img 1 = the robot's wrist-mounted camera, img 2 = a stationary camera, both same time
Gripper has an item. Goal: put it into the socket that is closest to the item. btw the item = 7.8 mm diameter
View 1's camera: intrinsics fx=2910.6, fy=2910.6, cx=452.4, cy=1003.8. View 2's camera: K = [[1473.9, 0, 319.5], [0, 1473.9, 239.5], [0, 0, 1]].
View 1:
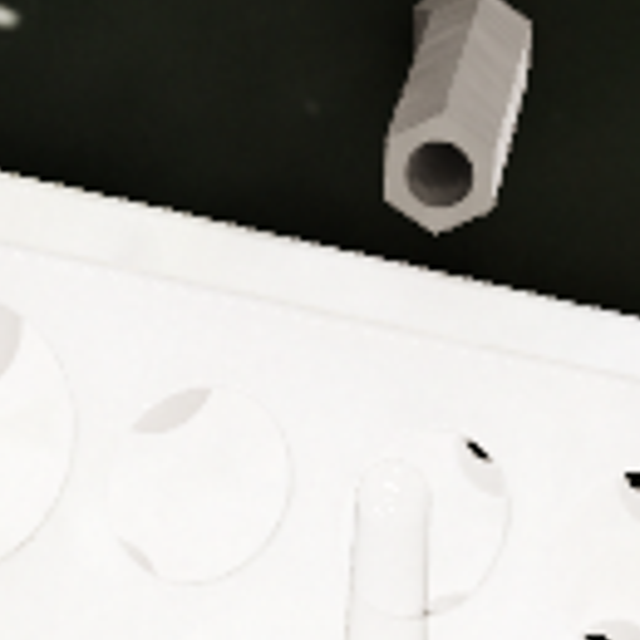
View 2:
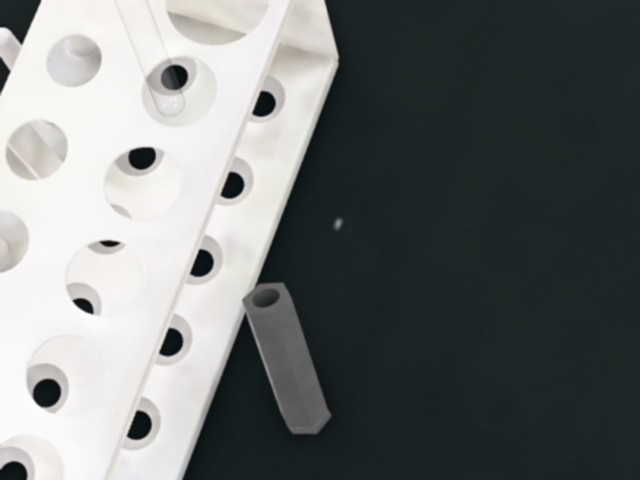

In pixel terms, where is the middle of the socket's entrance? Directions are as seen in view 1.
(439, 174)
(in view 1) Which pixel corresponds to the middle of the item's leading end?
(394, 483)
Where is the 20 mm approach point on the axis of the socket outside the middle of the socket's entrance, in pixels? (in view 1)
(419, 236)
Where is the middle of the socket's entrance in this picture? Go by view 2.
(266, 298)
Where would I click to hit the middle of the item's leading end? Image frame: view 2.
(173, 111)
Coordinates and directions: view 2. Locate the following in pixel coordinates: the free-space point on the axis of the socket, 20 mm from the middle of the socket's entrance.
(248, 246)
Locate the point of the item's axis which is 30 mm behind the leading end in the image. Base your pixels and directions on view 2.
(138, 21)
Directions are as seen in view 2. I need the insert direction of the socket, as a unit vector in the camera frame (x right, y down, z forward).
[0.23, 0.77, 0.59]
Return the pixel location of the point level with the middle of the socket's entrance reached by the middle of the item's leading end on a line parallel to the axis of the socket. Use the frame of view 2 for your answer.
(242, 307)
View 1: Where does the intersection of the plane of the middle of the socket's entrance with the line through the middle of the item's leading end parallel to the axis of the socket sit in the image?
(465, 228)
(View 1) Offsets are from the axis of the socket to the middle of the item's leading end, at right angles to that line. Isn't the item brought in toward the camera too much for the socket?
No
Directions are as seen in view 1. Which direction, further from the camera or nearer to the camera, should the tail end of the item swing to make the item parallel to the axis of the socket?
Further
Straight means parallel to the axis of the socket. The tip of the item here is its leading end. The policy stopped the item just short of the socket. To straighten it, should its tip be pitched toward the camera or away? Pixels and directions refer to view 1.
Its tip should be pitched toward the camera.
